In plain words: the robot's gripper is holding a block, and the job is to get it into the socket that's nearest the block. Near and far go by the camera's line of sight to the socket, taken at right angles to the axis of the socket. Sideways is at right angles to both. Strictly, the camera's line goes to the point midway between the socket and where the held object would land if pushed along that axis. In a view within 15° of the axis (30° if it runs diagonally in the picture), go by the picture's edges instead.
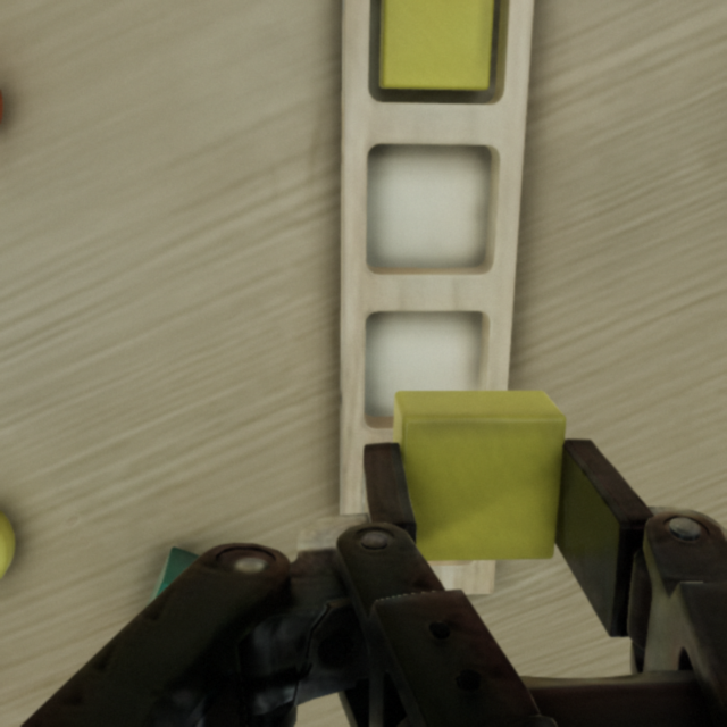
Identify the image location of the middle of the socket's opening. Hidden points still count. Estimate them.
(426, 371)
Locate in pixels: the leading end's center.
(465, 458)
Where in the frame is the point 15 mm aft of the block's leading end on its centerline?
(479, 487)
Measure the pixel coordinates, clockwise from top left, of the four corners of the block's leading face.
(394, 389), (544, 388), (533, 522), (389, 524)
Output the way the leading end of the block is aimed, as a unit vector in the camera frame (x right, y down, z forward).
[-0.07, -0.28, 0.96]
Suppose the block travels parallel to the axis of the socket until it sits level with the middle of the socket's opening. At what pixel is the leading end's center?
(410, 342)
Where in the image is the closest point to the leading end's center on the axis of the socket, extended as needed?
(488, 498)
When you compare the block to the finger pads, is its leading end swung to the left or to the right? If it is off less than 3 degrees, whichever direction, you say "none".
none
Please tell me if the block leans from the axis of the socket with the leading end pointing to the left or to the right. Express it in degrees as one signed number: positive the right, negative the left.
0.3
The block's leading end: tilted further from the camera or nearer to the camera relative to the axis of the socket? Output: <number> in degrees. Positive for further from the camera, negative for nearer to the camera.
0.7
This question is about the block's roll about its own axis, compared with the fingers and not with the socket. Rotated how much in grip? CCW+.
-1.7°
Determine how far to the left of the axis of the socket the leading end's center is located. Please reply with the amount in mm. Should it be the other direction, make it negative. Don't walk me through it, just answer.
0.6
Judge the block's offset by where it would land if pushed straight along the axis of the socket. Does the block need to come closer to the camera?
No.
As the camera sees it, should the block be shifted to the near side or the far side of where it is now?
the far side
